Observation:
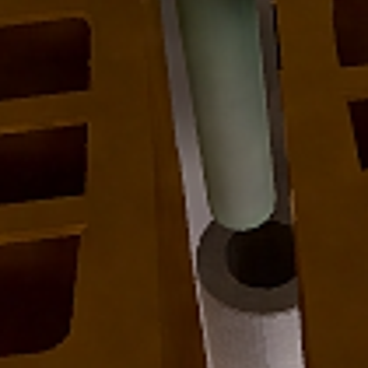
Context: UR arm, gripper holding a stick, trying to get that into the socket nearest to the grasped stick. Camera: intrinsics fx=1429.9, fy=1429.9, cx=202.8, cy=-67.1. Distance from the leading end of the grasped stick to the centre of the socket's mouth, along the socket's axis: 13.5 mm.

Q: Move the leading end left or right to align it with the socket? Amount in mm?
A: 2.1 mm right

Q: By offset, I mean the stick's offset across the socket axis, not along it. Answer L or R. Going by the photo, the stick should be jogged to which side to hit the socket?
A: R

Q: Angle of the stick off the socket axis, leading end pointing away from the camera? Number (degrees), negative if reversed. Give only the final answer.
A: 6

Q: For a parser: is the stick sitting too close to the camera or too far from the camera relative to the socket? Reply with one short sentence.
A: It is too close to the camera.

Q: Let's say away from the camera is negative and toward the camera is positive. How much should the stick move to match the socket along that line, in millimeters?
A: -1.8 mm

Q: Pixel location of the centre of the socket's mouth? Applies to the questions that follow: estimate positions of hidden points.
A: [265, 253]

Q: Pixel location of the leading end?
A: [241, 200]

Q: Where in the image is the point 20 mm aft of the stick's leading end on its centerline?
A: [228, 102]

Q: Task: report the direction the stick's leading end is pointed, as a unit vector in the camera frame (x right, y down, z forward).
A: [0.09, 0.67, 0.74]

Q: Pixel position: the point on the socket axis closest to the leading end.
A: [257, 186]

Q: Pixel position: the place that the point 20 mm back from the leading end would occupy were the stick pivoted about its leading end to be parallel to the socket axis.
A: [227, 87]

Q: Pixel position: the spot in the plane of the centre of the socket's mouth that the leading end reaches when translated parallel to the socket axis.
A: [250, 267]

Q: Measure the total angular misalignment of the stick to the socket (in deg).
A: 6
